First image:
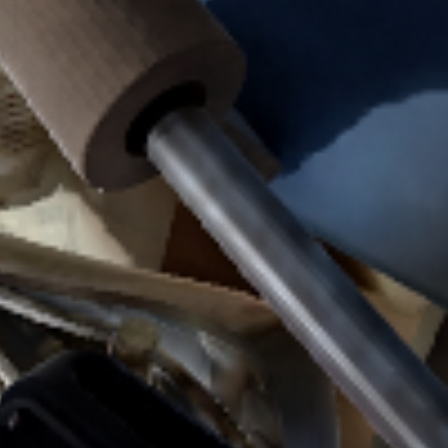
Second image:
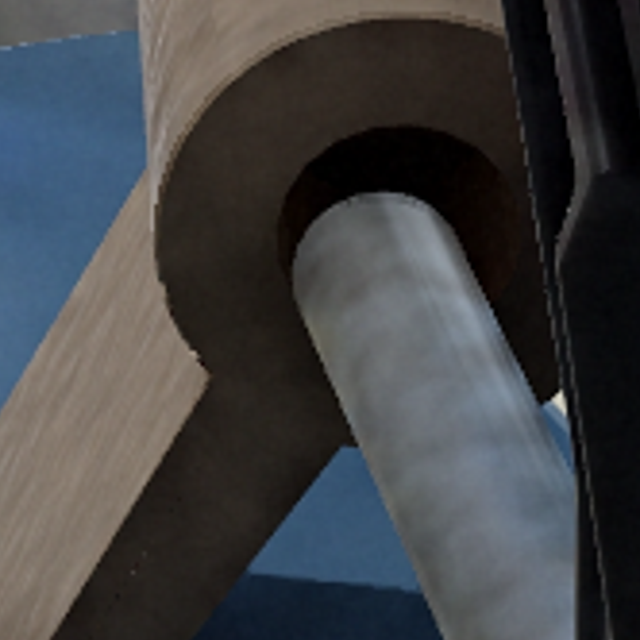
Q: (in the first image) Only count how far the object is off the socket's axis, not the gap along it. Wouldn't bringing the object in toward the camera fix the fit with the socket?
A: Yes
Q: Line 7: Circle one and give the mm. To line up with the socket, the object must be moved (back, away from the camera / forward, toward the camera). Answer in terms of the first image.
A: Forward, toward the camera, 2.8 mm
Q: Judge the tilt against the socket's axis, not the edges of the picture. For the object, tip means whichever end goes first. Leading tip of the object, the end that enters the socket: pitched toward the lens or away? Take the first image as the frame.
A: Away
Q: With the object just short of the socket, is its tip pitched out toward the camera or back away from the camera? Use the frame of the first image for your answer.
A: Back away from the camera
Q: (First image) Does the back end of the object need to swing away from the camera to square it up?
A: Yes
